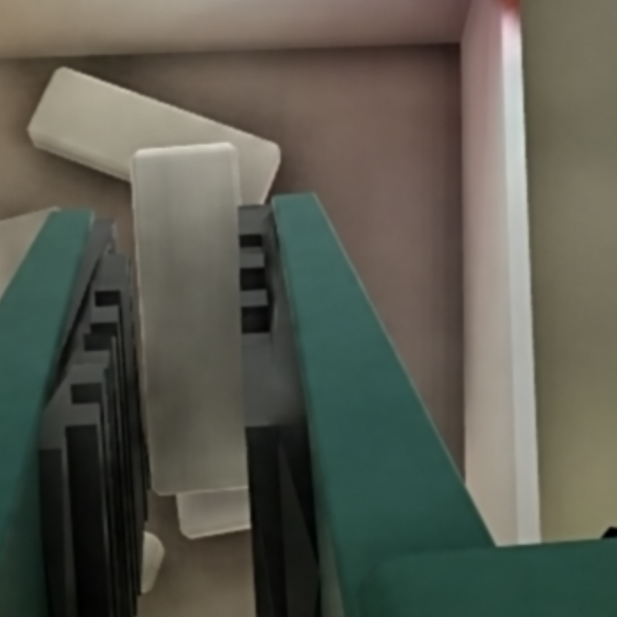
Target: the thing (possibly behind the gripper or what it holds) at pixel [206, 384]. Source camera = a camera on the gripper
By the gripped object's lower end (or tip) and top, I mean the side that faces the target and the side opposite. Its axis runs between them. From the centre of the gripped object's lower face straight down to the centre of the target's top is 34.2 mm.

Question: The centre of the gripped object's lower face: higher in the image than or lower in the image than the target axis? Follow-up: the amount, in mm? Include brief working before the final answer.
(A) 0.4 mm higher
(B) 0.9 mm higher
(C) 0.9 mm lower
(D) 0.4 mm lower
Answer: Lower end at [196, 309], target at [206, 384]
Gap along the axis ≈ 34.2 mm
Pushed straight on, it lands at [213, 377]
Its miss has a component of 7.7 px toward the top of the picture
Scale that way ≈ 8.59 px/mm
Offset = 7.7 / 8.59 = 0.9 mm
Answer: B
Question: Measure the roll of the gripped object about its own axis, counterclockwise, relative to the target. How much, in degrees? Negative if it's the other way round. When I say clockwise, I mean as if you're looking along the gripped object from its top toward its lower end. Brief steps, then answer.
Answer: Across its lower end, its midline runs from [144, 313] to [248, 305]
Matched to the target, that would run from [144, 318] to [248, 300]
So it's rolled about 5° clockwise
Answer: -5
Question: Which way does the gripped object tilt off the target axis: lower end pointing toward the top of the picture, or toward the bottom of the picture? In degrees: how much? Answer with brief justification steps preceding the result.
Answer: Lower end at [196, 309]
10 mm back along its center line: [193, 326]
If it were straight, that would be at [190, 283]
The difference has a component of 40.2 px toward the bottom of the picture
At about 10.87 px/mm, that's 40.2 / 10.87 = 3.7 mm
Its top leans asin(3.7 / 10) = 22° that way, so its lower end points toward the top of the picture
Answer: 22° up
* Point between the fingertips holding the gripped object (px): [191, 332]
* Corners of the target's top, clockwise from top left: [146, 259], [229, 246], [271, 520], [180, 536]
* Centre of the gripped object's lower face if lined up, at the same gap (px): [187, 318]
